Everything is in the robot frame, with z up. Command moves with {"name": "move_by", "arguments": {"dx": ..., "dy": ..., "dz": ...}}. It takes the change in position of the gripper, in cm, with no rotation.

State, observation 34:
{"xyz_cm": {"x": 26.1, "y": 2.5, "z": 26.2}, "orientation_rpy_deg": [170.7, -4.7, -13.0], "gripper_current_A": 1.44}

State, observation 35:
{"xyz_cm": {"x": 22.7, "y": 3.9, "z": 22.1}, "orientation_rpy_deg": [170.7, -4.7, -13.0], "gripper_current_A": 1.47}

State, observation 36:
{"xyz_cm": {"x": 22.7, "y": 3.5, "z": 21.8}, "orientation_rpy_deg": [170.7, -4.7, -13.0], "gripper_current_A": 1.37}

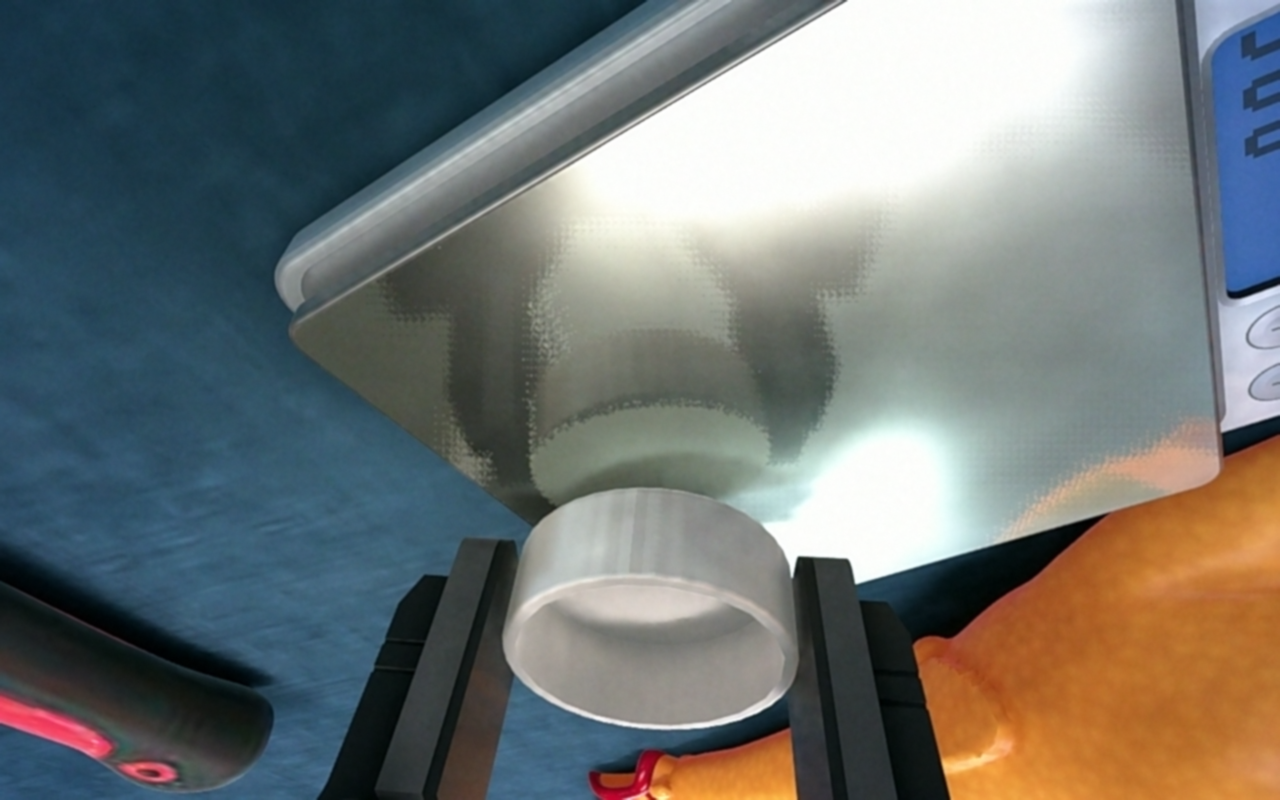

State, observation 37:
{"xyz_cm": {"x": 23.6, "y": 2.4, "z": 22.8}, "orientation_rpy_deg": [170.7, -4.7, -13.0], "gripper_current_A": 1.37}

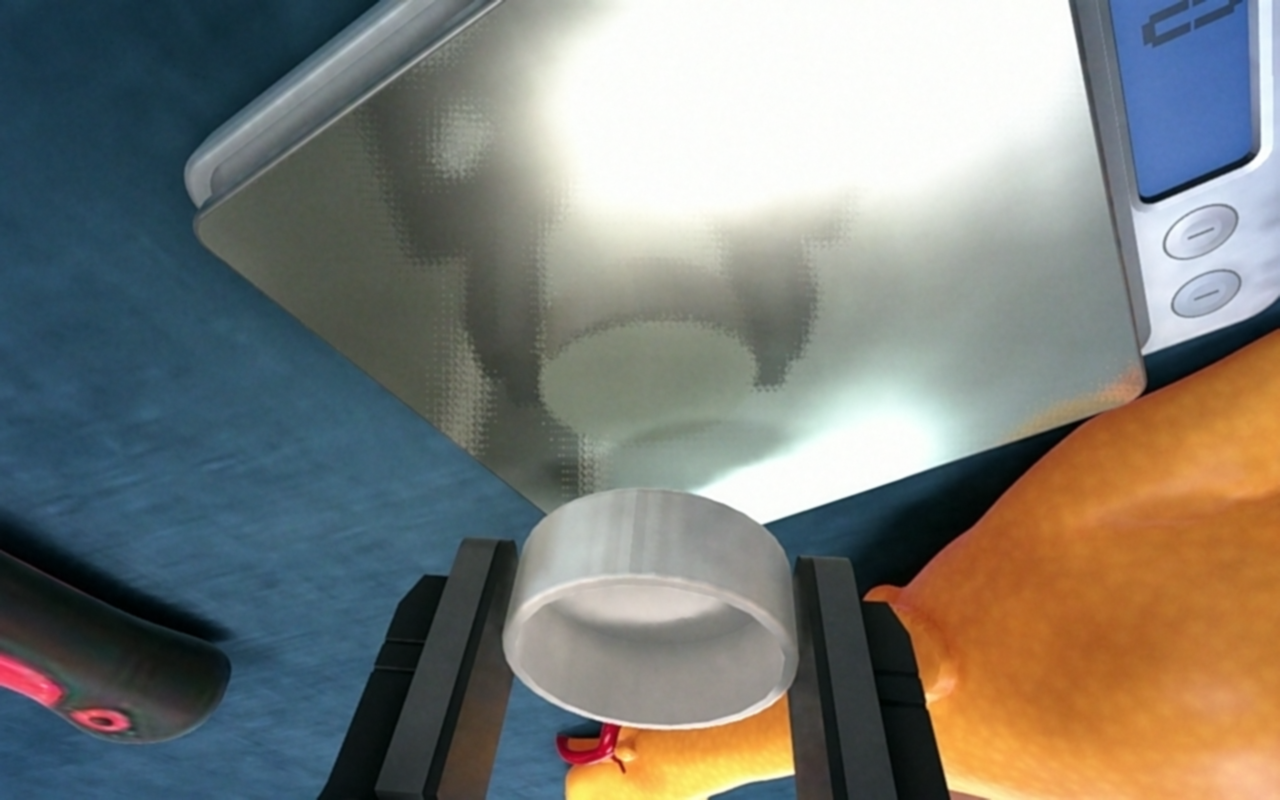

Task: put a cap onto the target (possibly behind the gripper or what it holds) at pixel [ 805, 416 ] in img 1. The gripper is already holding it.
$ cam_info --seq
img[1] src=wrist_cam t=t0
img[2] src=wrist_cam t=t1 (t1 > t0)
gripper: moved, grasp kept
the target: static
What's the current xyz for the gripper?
{"x": 23.6, "y": 2.4, "z": 22.8}

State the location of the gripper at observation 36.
{"x": 22.7, "y": 3.5, "z": 21.8}

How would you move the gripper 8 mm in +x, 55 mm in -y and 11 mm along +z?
{"name": "move_by", "arguments": {"dx": 0.8, "dy": -5.5, "dz": 1.1}}
